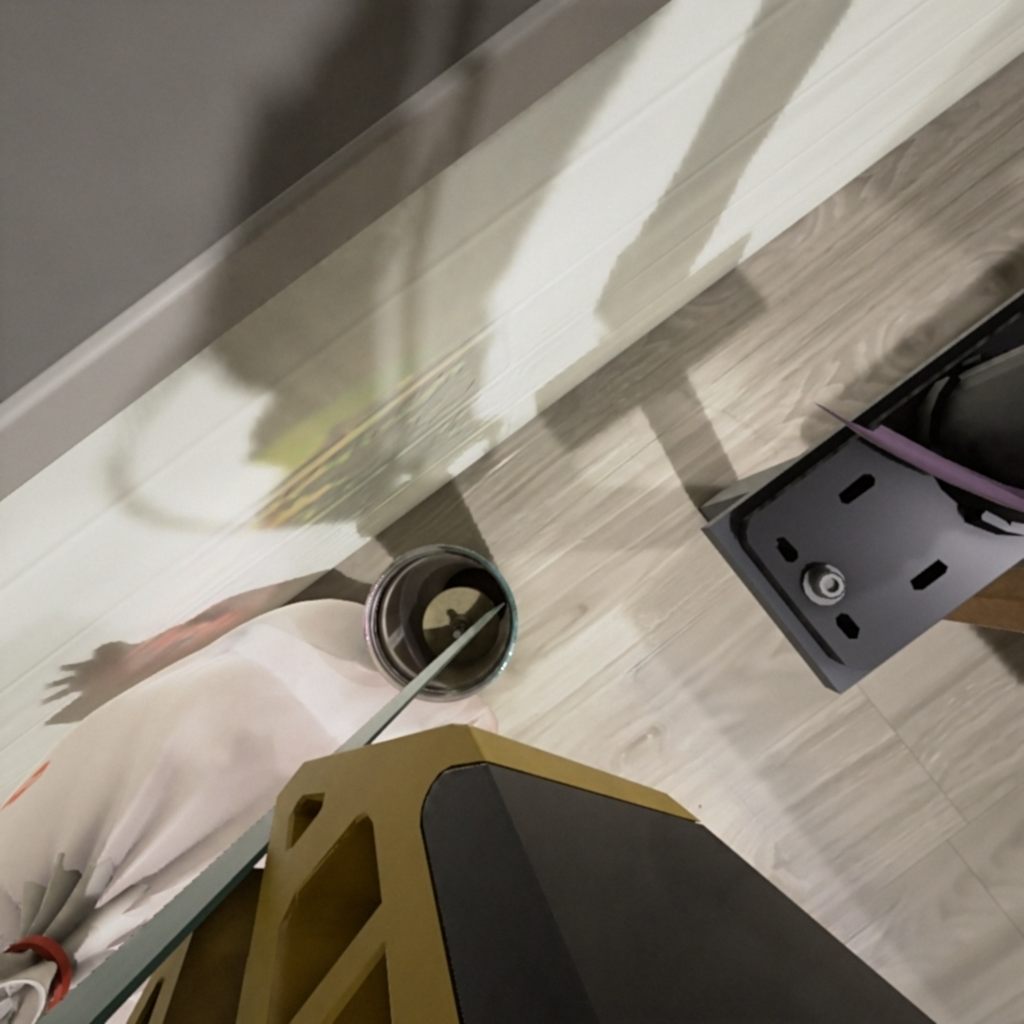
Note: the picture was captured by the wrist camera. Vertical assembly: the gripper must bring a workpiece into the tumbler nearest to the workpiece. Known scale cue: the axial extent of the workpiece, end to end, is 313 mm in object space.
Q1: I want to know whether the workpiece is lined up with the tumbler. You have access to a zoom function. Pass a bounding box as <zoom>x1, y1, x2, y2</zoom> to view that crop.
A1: <zoom>340, 380, 790, 830</zoom>
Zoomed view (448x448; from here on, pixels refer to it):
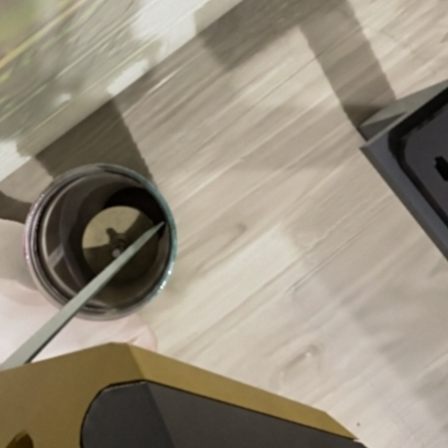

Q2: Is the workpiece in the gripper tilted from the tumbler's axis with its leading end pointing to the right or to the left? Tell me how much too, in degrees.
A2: 1° right

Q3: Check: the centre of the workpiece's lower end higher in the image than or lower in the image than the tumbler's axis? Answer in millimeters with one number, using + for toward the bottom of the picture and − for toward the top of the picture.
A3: -9.5

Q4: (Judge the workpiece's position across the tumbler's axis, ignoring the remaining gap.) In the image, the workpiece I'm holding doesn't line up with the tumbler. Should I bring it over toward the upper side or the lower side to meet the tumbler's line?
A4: lower

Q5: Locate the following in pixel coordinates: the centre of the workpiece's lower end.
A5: [156, 226]

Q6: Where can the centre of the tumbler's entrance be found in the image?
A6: [99, 241]

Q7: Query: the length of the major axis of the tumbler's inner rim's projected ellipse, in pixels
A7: 149

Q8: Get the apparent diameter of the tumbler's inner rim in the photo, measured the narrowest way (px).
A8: 145

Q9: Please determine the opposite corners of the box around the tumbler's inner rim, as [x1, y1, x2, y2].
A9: [26, 168, 172, 317]

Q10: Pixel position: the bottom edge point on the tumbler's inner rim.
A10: [98, 317]

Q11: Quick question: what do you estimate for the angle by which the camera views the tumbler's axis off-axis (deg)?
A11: 13

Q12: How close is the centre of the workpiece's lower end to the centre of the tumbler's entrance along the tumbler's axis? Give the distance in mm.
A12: Can't tell exactly from nearly end-on: about 0 to 11 mm. A look from the side would help.

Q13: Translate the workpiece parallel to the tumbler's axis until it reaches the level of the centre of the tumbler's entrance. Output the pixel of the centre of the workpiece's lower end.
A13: [156, 226]
